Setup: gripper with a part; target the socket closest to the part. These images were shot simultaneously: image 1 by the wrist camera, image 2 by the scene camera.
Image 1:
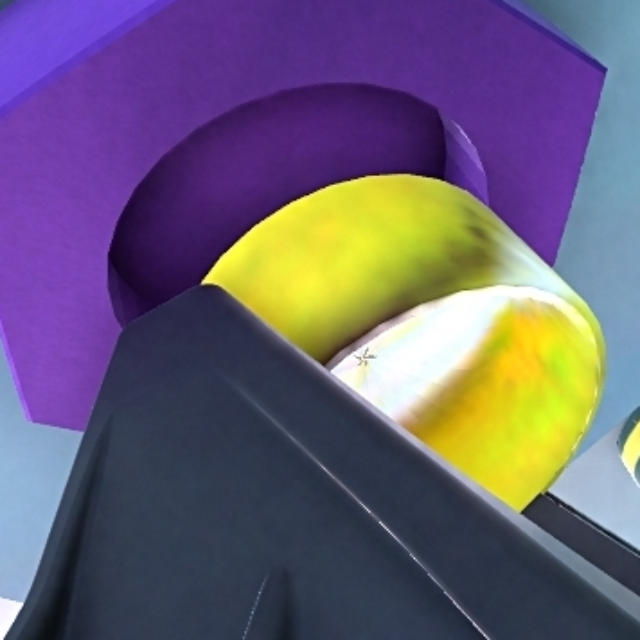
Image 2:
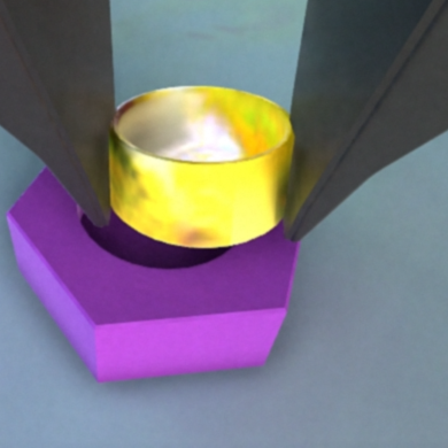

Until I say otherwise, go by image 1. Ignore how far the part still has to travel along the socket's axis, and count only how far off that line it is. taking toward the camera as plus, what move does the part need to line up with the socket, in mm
+7.7 mm
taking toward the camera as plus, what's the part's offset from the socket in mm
-7.7 mm
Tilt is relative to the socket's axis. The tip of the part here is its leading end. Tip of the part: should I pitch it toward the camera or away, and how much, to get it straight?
Toward, 7.2°
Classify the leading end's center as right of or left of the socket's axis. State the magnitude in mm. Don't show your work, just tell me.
right, 0.6 mm
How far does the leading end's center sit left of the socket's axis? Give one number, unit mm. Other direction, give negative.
-0.6
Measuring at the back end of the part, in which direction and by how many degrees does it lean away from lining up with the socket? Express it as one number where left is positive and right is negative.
-7.3°
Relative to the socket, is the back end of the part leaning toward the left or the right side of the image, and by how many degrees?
Toward the right side, 7.3 degrees
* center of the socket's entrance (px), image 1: (307, 260)
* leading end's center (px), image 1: (352, 342)
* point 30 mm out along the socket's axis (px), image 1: (423, 508)
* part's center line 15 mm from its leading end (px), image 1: (421, 437)
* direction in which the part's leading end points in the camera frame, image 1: [-0.38, -0.40, 0.83]
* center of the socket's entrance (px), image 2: (161, 199)
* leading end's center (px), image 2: (194, 192)
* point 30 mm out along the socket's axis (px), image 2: (170, 89)
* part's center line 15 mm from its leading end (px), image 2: (198, 132)
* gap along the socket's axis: 5.8 mm
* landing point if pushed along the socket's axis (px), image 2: (192, 210)
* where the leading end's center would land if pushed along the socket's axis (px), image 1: (334, 304)
